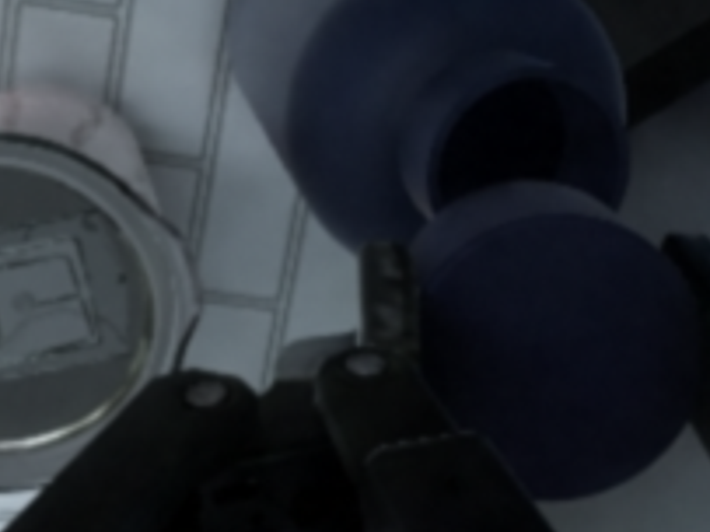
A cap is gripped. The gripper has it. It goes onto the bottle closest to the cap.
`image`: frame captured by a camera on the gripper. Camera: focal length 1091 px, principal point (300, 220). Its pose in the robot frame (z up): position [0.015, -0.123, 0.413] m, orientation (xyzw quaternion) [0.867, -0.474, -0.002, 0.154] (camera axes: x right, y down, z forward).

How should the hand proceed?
Tilt the cap's back end 9.6° right and 3.5° toward the bottom of the picture, pivoting on its leading end. Move the cap 5.6 mm right and 19.0 mm toward the top of the picture. Then slide it straight on.
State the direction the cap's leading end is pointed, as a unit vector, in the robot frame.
[0.04, -0.17, -0.98]
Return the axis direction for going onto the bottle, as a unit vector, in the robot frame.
[0.00, 0.00, -1.00]
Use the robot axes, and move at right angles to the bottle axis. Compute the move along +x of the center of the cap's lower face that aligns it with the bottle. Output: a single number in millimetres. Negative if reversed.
18.9
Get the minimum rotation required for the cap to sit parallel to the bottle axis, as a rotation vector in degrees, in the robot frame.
[10, 2, 0]
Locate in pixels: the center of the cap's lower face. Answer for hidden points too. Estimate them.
(520, 306)
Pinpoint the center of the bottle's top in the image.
(530, 171)
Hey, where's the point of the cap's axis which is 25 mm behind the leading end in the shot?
(551, 358)
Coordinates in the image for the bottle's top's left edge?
(425, 175)
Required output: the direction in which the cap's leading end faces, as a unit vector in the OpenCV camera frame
[0.03, -0.21, 0.98]
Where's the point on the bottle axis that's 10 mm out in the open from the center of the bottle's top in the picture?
(551, 185)
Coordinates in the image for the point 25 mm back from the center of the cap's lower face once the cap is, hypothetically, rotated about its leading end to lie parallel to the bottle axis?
(579, 368)
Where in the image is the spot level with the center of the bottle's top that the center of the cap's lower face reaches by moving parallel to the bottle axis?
(493, 278)
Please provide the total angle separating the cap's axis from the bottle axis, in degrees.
10.3°
